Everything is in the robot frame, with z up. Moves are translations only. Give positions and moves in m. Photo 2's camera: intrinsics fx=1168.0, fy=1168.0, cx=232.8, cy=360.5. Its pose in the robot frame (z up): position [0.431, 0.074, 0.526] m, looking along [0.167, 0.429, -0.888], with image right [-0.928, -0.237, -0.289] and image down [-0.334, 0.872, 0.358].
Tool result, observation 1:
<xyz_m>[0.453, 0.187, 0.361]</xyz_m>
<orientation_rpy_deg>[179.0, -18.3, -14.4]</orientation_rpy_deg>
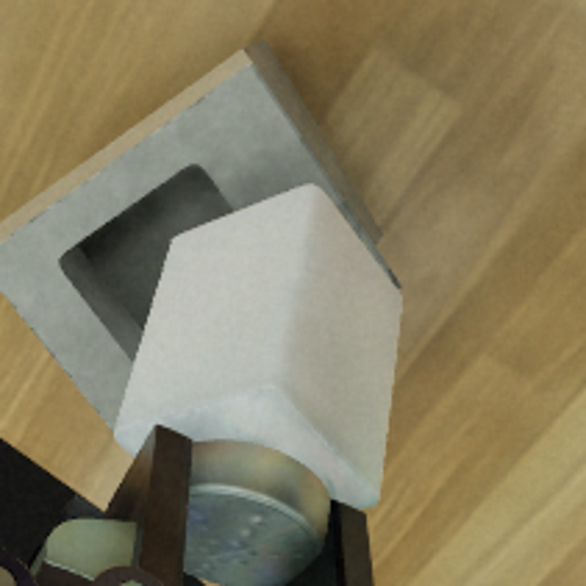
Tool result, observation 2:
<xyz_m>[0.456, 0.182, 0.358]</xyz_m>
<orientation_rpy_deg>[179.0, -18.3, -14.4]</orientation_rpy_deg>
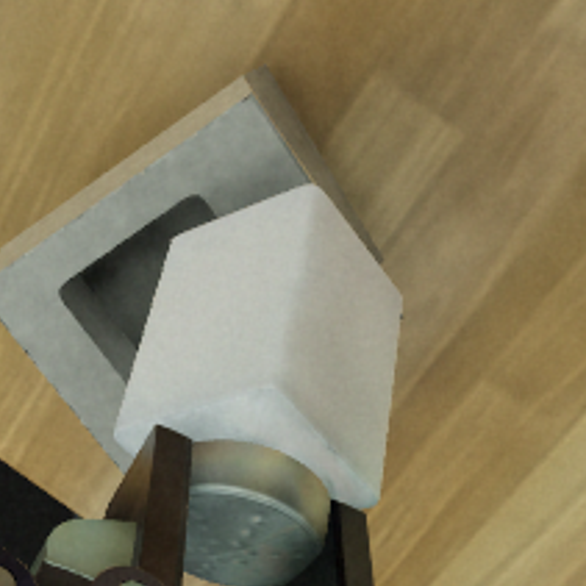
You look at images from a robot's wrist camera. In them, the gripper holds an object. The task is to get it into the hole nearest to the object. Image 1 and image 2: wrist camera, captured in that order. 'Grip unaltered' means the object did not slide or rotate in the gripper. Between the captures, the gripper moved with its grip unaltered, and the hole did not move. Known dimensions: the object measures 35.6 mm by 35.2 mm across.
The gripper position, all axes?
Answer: [0.456, 0.182, 0.358]
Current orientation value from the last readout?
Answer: [179.0, -18.3, -14.4]
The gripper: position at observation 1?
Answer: [0.453, 0.187, 0.361]
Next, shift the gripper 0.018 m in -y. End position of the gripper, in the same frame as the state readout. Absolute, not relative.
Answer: [0.456, 0.164, 0.358]
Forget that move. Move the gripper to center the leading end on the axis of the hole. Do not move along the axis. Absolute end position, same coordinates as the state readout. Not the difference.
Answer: [0.473, 0.200, 0.366]
